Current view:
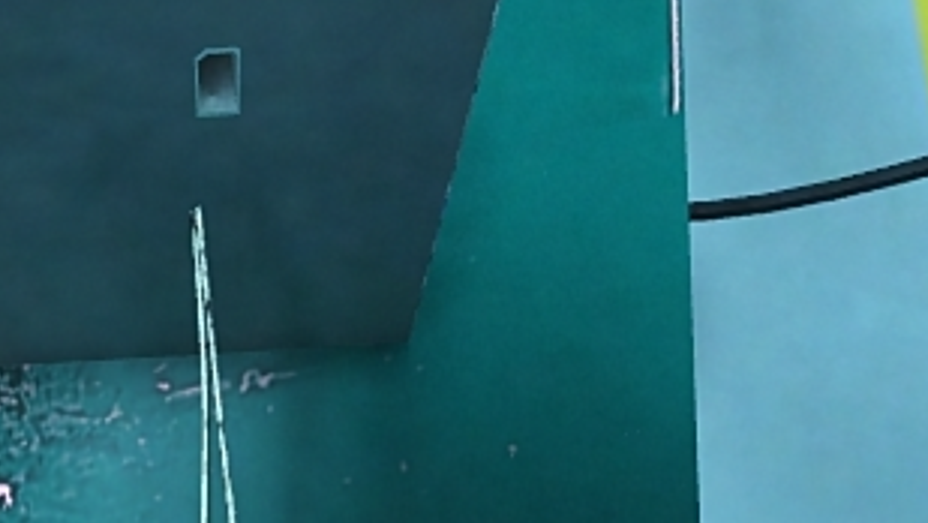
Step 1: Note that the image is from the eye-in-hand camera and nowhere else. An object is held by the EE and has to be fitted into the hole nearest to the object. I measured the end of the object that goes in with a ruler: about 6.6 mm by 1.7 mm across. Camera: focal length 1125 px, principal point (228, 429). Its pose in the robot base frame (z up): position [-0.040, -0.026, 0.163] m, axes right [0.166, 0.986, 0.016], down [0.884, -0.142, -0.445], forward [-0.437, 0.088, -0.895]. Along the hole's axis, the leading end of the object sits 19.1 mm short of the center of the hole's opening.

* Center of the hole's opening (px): (217, 83)
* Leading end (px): (196, 216)
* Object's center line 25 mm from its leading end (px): (209, 446)
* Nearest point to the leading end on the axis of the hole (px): (228, 217)
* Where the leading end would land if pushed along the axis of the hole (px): (188, 82)

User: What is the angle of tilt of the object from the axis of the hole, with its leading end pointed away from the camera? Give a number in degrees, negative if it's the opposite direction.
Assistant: -16

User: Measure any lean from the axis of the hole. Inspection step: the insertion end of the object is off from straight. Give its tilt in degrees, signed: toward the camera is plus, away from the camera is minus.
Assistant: 16°

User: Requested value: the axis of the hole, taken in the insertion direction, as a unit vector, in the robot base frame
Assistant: [-0.99, 0.10, 0.00]

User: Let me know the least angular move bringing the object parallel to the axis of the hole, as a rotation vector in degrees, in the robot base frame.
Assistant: [-2, -16, 0]

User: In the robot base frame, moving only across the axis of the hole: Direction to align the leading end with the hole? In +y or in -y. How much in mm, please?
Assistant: +y, 3 mm
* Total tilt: 16 degrees
